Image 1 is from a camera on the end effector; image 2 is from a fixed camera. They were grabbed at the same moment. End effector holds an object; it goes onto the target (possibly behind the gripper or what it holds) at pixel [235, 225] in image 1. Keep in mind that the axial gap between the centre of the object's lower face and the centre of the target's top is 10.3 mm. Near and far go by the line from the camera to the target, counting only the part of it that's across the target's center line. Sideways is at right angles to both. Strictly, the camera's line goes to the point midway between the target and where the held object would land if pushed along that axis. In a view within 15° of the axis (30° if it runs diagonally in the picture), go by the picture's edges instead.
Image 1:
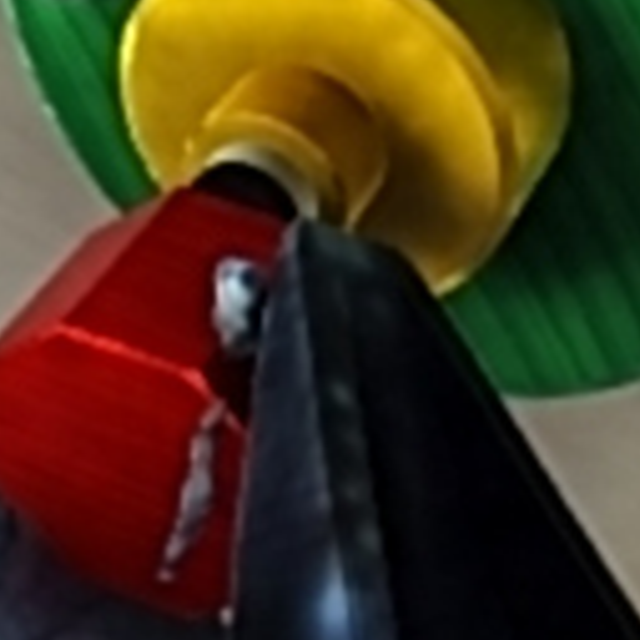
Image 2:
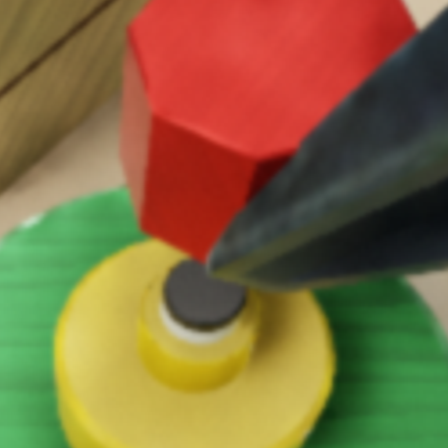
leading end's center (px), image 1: [242, 330]
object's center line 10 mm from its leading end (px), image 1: [164, 431]
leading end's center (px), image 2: [241, 174]
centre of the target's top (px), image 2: [205, 288]
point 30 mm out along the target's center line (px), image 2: [263, 35]
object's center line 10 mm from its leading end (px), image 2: [263, 88]
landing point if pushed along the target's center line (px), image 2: [224, 243]
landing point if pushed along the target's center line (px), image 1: [312, 237]
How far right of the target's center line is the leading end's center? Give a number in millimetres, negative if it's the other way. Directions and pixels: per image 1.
4
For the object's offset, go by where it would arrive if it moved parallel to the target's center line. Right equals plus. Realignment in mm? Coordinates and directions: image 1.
-4 mm
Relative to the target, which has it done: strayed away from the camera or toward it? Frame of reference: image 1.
toward
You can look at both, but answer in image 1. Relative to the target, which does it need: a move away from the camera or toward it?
away
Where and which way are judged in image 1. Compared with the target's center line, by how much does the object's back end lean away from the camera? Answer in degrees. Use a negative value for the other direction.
1
